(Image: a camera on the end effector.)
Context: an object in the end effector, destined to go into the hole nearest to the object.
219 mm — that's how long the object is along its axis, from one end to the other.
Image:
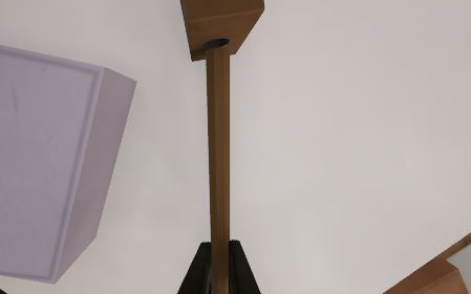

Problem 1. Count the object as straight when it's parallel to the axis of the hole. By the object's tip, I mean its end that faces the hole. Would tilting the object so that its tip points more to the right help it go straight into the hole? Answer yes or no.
no
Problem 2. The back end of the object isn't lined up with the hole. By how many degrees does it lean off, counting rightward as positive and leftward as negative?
-9°
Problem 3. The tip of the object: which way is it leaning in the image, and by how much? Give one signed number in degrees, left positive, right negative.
-9°
